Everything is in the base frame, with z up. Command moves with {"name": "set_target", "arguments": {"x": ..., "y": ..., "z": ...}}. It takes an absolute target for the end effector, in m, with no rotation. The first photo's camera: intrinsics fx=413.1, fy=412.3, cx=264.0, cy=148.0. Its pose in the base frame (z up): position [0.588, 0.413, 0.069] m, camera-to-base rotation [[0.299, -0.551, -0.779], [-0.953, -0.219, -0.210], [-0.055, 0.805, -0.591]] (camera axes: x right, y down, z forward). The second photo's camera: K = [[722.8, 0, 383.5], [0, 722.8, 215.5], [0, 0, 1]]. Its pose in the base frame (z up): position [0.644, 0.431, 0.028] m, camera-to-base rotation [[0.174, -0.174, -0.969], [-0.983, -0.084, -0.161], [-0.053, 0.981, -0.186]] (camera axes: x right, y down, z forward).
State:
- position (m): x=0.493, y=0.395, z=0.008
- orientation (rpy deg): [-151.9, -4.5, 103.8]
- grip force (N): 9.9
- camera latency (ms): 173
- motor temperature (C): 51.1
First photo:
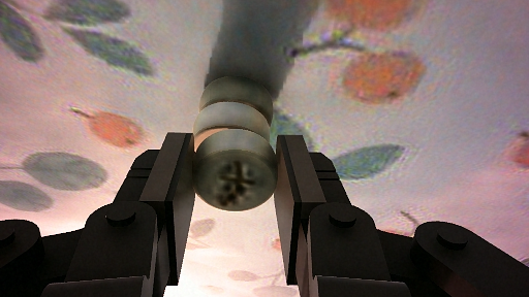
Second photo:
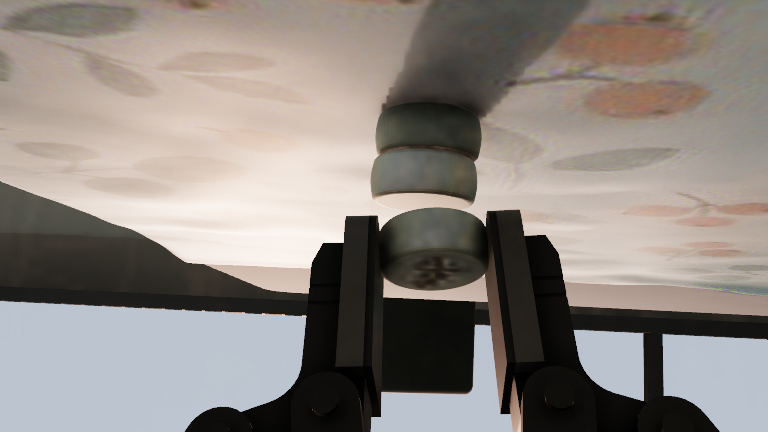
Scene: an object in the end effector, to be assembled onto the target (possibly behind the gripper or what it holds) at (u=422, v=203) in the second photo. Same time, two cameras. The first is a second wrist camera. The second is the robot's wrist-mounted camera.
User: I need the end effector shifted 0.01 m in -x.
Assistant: {"name": "set_target", "arguments": {"x": 0.483, "y": 0.395, "z": 0.008}}
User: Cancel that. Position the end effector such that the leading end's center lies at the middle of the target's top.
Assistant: {"name": "set_target", "arguments": {"x": 0.488, "y": 0.396, "z": 0.001}}
